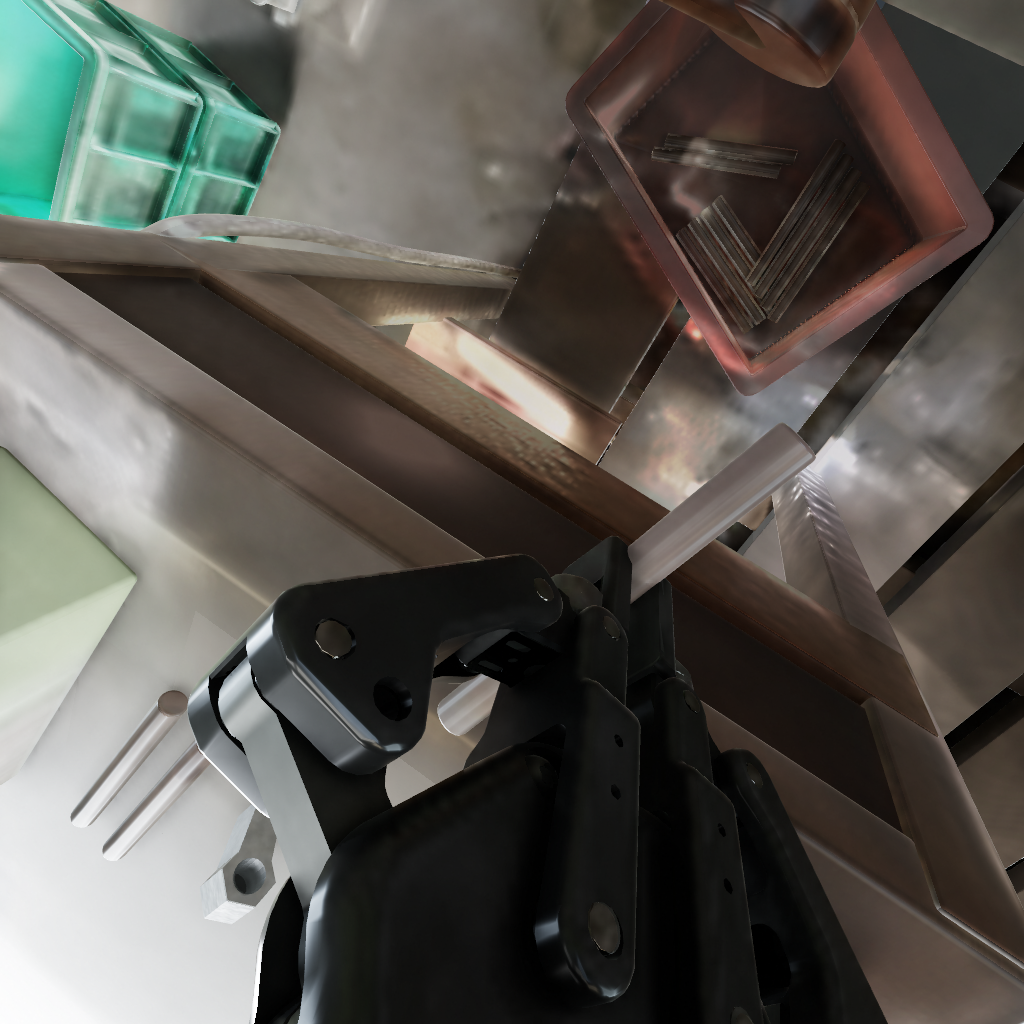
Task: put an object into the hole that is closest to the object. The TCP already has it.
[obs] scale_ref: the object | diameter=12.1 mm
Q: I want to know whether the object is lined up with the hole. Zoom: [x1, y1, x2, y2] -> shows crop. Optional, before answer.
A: [160, 664, 520, 1024]
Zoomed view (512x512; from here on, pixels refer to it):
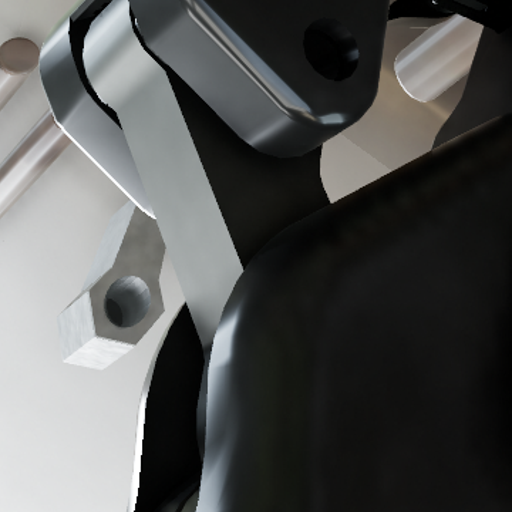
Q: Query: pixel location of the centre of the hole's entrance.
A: [127, 301]
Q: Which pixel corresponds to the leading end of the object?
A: [414, 77]
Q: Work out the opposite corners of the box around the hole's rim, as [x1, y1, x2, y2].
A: [104, 275, 150, 327]
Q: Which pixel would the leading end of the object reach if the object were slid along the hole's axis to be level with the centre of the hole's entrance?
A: [152, 282]
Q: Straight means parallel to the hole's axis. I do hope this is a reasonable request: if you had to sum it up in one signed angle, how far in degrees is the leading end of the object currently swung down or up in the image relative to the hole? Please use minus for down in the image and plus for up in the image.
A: -7°
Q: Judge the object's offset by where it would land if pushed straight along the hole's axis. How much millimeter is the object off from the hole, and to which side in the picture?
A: 5.0 mm to the right
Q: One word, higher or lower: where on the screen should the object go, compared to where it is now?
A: lower
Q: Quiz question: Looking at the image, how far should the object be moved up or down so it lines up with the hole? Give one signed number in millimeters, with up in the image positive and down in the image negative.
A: -6.2 mm
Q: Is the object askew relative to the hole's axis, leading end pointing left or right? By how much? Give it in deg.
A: left, 5°
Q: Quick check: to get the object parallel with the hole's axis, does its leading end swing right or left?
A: right
